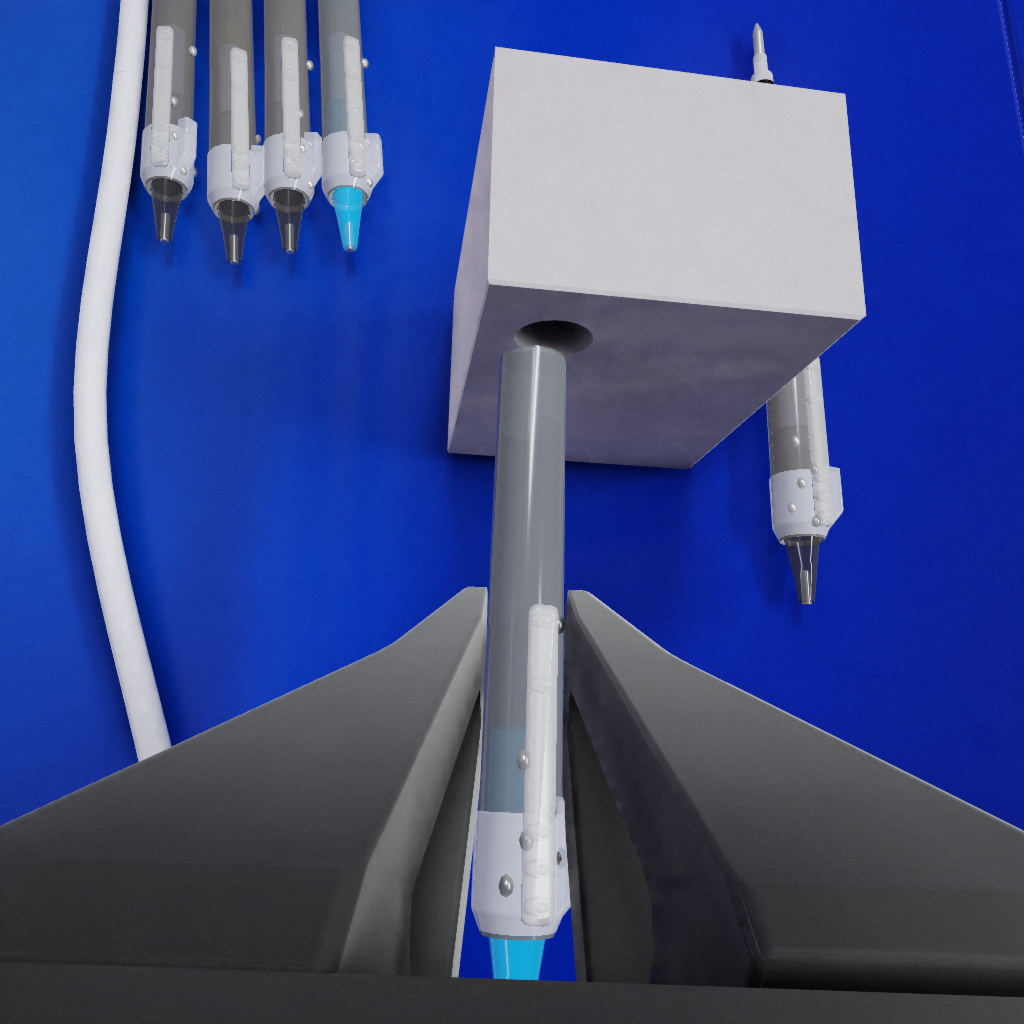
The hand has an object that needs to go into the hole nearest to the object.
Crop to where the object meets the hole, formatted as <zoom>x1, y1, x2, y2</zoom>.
<zoom>350, 210, 680, 540</zoom>
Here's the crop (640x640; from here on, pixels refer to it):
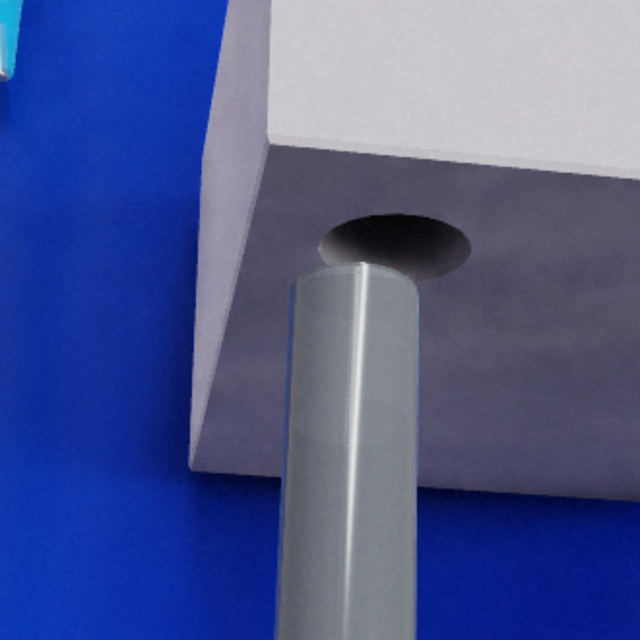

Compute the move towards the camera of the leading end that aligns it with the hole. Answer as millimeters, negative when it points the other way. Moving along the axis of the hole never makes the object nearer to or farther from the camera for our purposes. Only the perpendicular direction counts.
1

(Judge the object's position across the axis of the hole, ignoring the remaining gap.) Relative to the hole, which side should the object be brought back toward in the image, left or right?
Right

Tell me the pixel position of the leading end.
(354, 293)

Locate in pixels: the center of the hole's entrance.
(394, 250)

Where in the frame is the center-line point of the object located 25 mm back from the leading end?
(346, 603)

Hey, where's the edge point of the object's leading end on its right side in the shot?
(418, 294)

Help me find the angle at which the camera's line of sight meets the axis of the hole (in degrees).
64°

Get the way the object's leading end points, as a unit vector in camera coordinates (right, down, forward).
[0.03, -0.95, 0.31]

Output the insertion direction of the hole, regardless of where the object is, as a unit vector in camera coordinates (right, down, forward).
[0.02, -0.97, 0.26]

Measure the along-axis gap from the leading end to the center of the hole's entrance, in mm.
3 mm

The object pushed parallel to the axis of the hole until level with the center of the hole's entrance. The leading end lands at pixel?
(354, 253)

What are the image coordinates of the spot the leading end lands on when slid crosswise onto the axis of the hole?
(394, 291)
